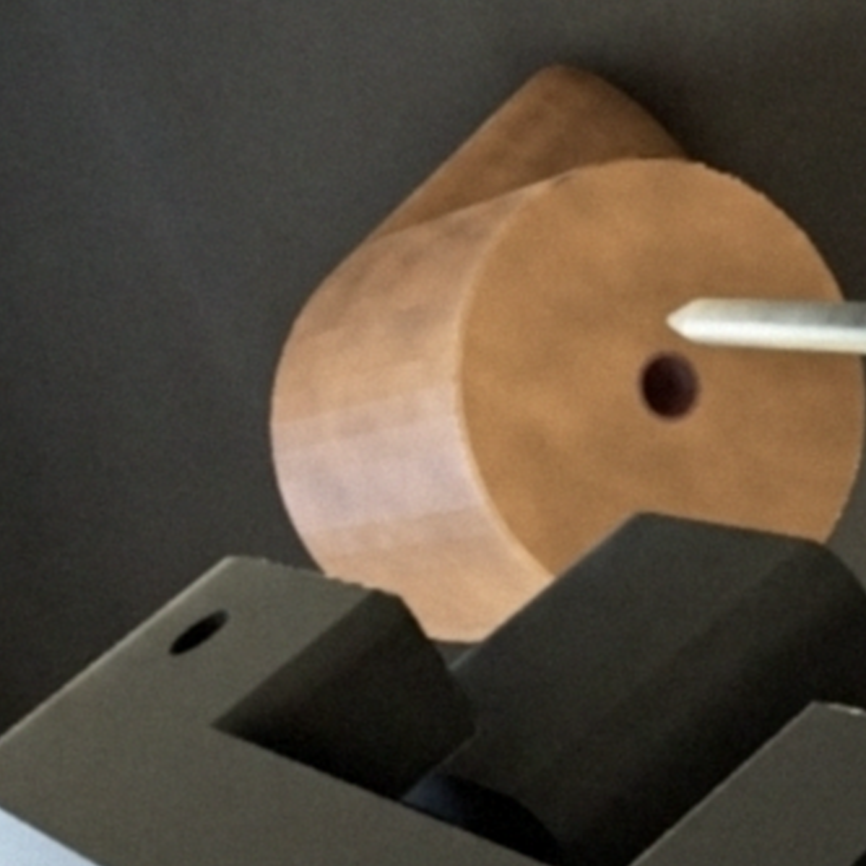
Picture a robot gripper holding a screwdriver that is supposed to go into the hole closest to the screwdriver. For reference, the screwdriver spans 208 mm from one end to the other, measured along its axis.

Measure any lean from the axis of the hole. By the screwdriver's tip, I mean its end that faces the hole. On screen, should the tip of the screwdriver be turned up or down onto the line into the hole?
down

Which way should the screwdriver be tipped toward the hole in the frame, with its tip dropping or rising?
dropping

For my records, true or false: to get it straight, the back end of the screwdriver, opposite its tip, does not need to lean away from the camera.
False

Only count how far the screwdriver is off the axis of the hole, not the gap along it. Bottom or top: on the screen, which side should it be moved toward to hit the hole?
bottom

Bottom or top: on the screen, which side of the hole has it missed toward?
top

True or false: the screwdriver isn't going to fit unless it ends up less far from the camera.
False

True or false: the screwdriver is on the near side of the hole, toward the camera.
True
